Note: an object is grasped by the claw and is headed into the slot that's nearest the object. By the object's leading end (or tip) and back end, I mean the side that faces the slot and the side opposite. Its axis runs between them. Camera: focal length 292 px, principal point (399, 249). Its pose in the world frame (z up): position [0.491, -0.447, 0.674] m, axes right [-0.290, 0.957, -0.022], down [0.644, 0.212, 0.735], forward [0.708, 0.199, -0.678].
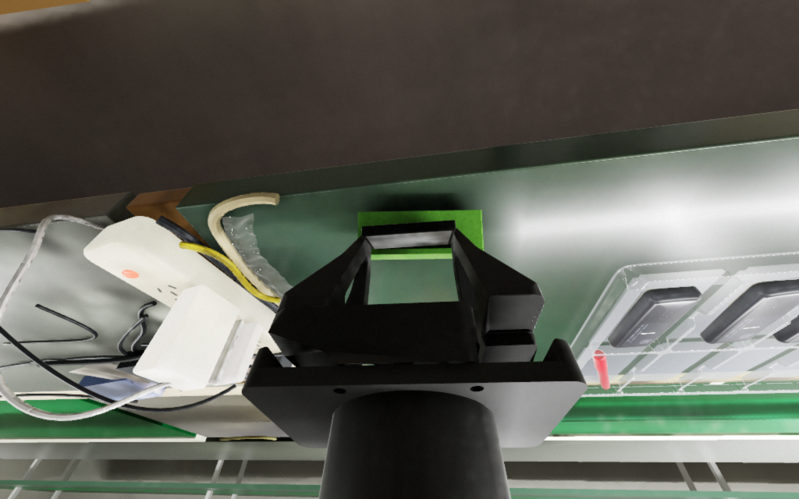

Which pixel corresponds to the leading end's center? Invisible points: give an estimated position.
(410, 242)
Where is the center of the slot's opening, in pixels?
(413, 242)
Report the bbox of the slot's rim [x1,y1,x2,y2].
[372, 235, 455, 249]
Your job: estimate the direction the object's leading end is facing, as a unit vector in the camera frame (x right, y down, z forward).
[0.08, 0.22, 0.97]
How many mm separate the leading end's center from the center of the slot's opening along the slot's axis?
Can't tell exactly when looking along the axis: about 0 to 17 mm. A side view would settle it.
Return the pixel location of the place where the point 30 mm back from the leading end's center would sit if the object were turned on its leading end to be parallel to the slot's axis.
(411, 232)
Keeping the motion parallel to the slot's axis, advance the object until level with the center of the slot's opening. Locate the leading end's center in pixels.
(410, 243)
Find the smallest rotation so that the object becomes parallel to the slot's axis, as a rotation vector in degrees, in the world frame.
[-3, 3, -3]
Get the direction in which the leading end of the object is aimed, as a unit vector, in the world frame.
[0.81, 0.32, -0.50]
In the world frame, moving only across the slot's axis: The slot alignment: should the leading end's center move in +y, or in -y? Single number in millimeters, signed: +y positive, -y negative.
+2
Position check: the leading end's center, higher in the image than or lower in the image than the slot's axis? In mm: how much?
lower, 1 mm
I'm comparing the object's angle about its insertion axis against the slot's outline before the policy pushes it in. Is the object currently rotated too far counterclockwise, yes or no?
Yes.
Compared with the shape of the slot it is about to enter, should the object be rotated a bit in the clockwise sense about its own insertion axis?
Yes
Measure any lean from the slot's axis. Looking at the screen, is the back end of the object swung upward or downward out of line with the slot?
upward
